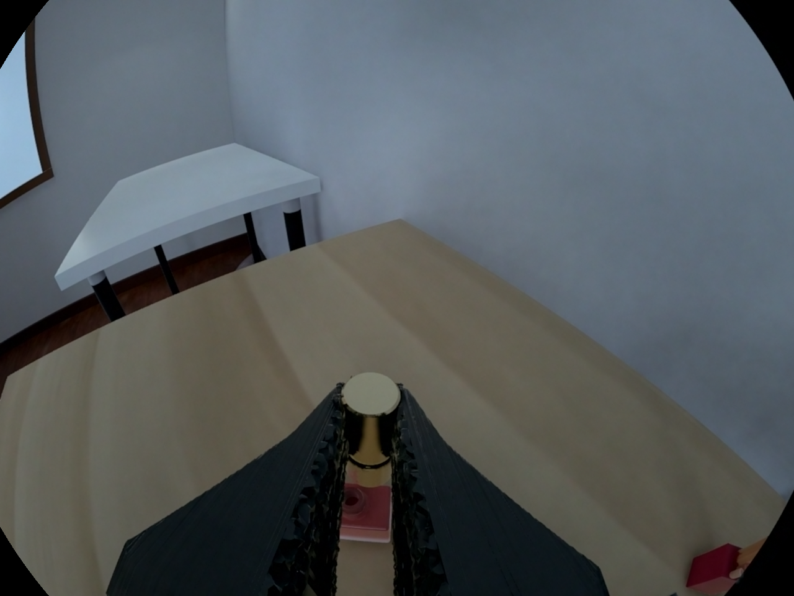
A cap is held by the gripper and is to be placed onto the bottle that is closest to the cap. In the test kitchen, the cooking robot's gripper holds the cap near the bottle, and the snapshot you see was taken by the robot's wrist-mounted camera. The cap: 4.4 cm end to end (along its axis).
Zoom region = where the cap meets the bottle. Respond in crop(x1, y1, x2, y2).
crop(300, 380, 440, 520)
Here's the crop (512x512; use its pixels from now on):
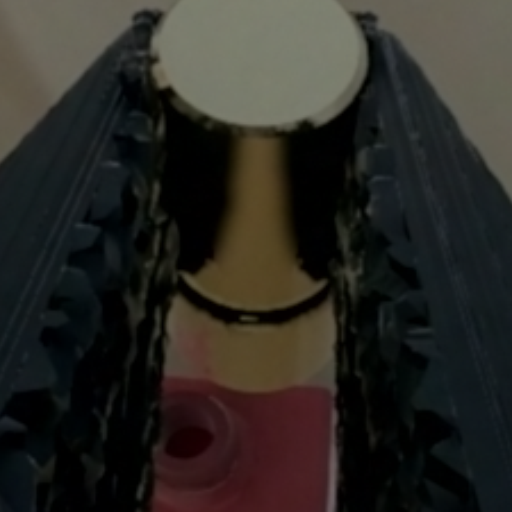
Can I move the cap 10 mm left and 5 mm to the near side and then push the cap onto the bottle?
Not yet. Tilt the cap's top 4° left and 3° to the near side, pivoting on its leading end. Then make that move, and push it straight on.
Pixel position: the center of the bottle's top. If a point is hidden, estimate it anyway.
[183, 431]
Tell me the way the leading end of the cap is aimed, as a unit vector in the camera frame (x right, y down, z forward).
[-0.07, 0.83, 0.55]
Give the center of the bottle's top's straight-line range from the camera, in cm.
13.4 cm
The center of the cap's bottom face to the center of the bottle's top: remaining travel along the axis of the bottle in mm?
18 mm
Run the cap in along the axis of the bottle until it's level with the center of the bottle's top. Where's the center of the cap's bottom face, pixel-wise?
[265, 371]
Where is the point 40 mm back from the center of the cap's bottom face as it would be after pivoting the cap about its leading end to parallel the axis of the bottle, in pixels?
[224, 104]
